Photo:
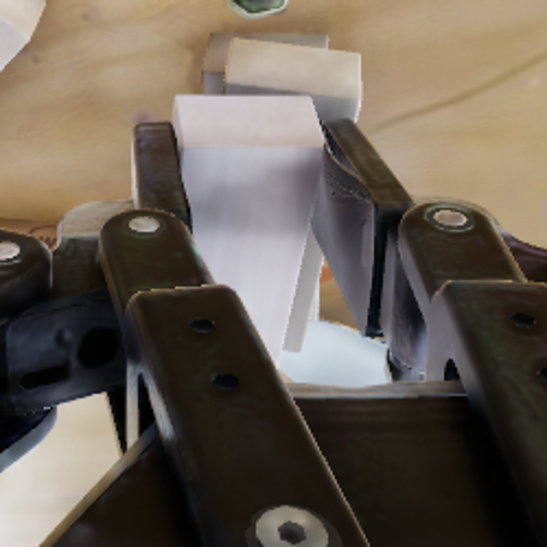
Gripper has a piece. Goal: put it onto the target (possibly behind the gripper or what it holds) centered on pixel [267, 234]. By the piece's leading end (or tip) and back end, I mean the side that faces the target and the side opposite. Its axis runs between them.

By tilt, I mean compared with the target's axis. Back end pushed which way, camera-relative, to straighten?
Away from the camera.
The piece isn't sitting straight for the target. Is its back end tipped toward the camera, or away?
Toward
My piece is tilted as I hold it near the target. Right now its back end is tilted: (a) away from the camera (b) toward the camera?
b
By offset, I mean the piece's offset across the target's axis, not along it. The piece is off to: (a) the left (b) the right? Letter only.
a
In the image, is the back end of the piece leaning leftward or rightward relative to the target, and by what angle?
Rightward, 13°
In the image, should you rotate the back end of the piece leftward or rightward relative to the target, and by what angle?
Leftward, 13°
